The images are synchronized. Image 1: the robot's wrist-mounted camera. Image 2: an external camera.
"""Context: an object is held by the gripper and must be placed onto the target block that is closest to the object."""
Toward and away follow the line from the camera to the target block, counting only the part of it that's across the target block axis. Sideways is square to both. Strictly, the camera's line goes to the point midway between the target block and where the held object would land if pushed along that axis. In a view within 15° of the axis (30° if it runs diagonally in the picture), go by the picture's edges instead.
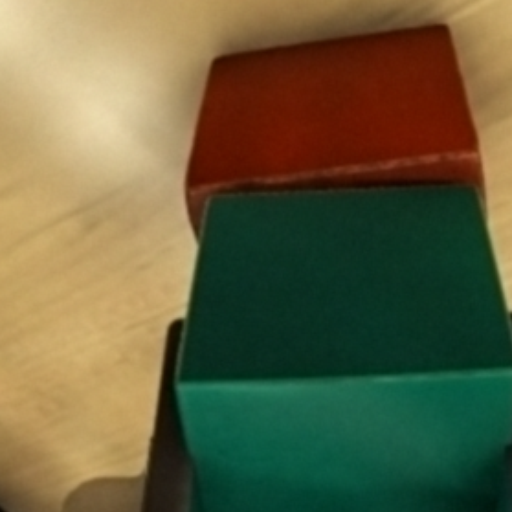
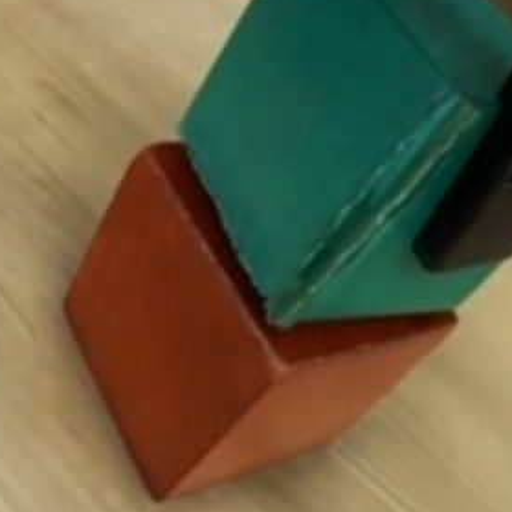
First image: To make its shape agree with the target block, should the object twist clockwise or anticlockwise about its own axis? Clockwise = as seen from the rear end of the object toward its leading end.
anticlockwise

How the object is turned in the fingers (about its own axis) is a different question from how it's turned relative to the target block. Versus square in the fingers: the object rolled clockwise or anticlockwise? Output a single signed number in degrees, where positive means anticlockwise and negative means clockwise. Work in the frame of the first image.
2

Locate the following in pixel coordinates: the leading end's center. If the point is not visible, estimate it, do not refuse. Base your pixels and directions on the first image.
[348, 296]

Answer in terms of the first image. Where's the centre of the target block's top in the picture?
[351, 288]

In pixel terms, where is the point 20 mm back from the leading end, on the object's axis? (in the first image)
[351, 375]

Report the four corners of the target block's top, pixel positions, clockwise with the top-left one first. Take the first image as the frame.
[177, 190], [483, 150], [501, 368], [242, 398]

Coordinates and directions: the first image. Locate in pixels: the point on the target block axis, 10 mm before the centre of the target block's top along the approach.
[352, 326]

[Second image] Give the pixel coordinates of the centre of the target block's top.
[311, 232]

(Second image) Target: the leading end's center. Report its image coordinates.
[318, 221]

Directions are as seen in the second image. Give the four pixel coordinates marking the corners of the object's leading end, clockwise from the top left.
[168, 125], [348, 146], [457, 314], [271, 331]

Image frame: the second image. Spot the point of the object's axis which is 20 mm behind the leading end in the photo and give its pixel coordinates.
[379, 140]

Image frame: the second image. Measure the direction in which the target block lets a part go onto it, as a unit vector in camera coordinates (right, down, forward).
[-0.37, 0.68, 0.63]

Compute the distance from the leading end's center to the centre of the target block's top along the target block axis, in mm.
2.6

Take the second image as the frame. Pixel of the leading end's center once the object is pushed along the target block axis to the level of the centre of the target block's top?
[311, 231]

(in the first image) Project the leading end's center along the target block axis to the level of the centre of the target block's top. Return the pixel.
[348, 287]

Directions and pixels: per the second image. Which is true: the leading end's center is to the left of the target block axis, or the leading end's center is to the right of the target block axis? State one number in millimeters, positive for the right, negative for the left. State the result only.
-0.2
